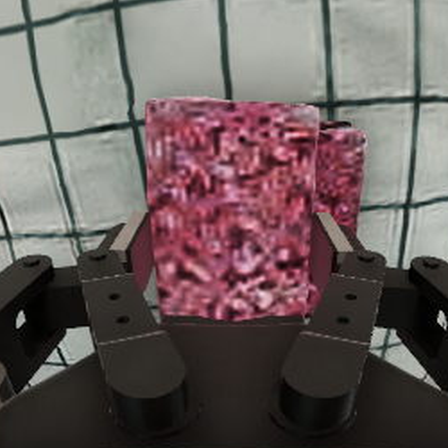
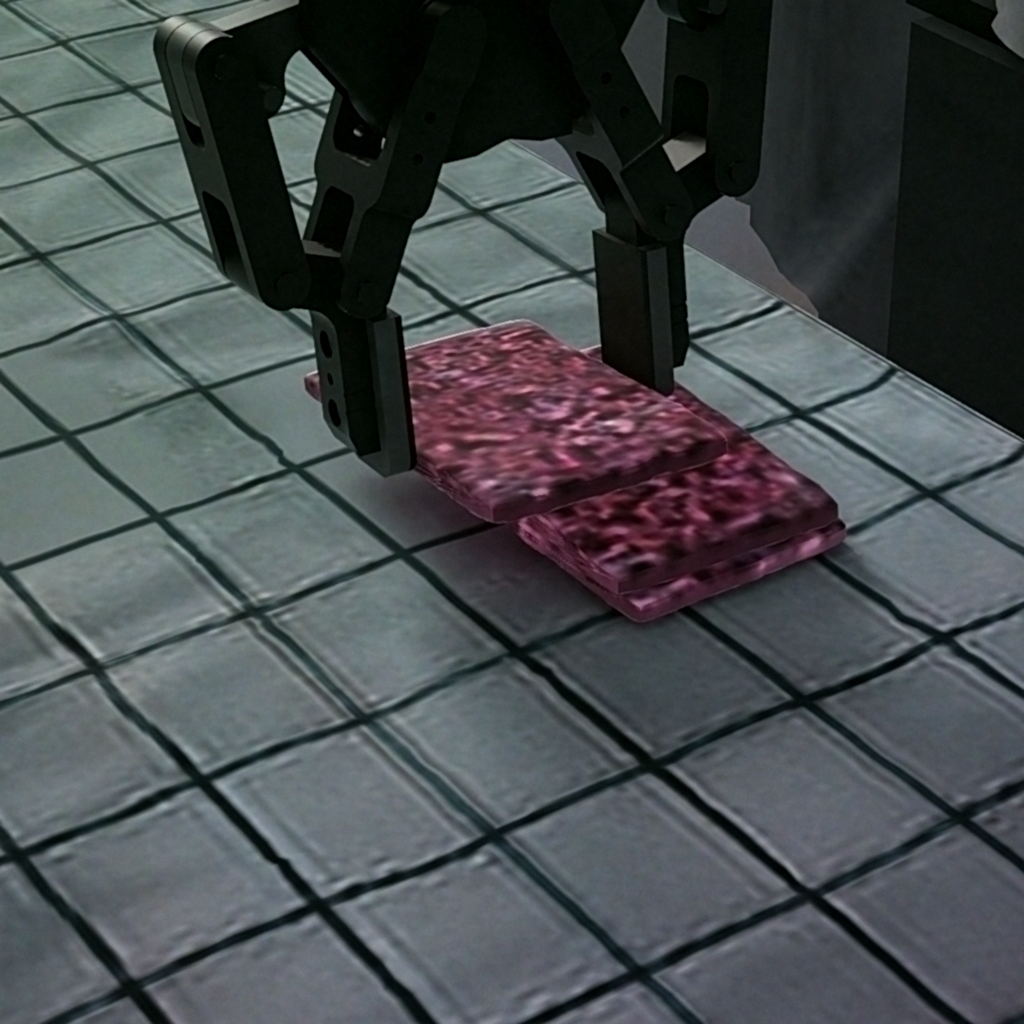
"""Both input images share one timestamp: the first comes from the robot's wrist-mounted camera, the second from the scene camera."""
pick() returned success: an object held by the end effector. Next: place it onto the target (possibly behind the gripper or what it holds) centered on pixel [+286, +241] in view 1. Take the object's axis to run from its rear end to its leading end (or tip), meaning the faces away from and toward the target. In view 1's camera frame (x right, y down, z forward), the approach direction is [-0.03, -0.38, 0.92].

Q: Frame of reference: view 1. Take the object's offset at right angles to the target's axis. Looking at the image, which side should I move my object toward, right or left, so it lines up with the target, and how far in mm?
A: Right, 20.8 mm

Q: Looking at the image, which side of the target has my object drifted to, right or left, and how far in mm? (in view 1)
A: Left, 20.8 mm

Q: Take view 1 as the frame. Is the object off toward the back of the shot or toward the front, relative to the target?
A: Toward the front

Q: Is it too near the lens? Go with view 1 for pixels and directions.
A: Yes

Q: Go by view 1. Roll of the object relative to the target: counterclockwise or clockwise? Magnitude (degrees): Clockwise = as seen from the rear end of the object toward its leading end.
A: 2 degrees clockwise

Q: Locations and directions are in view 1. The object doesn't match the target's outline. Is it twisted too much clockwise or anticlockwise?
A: clockwise

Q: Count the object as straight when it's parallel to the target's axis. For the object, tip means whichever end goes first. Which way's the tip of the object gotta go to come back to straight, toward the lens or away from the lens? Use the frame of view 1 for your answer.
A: Toward

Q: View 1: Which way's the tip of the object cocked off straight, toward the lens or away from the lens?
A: Away

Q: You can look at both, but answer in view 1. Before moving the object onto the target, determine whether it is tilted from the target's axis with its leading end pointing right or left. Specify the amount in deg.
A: 1 degree left
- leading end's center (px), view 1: (231, 228)
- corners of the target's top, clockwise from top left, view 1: (205, 134), (369, 130), (344, 317), (217, 325)
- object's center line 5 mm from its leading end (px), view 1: (231, 233)
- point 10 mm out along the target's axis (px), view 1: (289, 254)
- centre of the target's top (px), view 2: (618, 448)
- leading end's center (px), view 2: (509, 423)
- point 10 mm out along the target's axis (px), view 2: (618, 410)
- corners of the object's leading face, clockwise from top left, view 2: (299, 393), (522, 332), (740, 457), (493, 533)
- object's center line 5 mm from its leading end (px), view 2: (507, 403)
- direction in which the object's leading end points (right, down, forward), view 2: [0.09, 0.91, 0.42]
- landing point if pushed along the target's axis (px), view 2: (509, 452)
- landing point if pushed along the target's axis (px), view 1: (231, 218)
